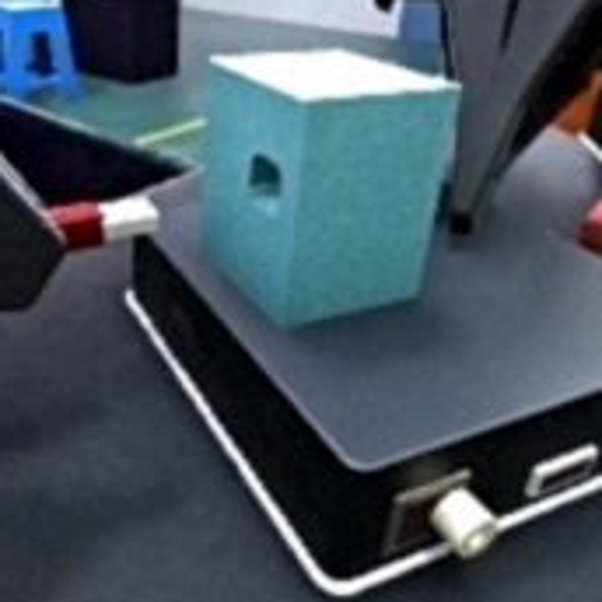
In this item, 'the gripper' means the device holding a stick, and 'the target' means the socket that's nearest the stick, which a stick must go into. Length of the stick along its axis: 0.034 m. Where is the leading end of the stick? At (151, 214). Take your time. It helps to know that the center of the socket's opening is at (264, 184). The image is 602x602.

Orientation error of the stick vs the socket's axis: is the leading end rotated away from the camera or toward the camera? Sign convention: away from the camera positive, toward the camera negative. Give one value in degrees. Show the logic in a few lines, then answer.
If it were straight, the stick would be seen about 70° from end-on
It's seen about 73° from end-on
Its rear end leans 73 - 70 = 3° away from the camera, so its leading end points toward the camera
So: -3
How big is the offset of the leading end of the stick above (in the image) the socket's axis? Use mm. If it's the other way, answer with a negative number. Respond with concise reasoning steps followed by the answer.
Leading end at (151, 214), socket at (264, 184)
Gap along the axis ≈ 23.5 mm
Pushed straight in, it lands at (259, 198)
Its miss has a component of 12.7 px down in the image
Scale that way ≈ 4.98 px/mm
Offset = 12.7 / 4.98 = 2.6 mm
So: -2.6
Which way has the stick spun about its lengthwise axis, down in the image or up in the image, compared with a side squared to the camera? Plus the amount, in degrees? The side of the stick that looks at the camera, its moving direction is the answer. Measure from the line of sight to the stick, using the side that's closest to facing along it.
Can't tell exactly from this view: somewhere between 16° down and 55° down. A closer look or another angle would help.
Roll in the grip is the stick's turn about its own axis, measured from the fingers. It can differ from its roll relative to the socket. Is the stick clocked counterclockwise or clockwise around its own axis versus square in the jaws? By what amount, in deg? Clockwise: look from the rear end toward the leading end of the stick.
Can't tell exactly from this view: somewhere between 16° clockwise and 23° counterclockwise. A closer look or another angle would help.
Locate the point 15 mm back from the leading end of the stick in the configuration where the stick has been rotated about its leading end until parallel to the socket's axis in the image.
(74, 225)
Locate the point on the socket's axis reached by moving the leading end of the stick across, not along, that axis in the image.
(155, 199)
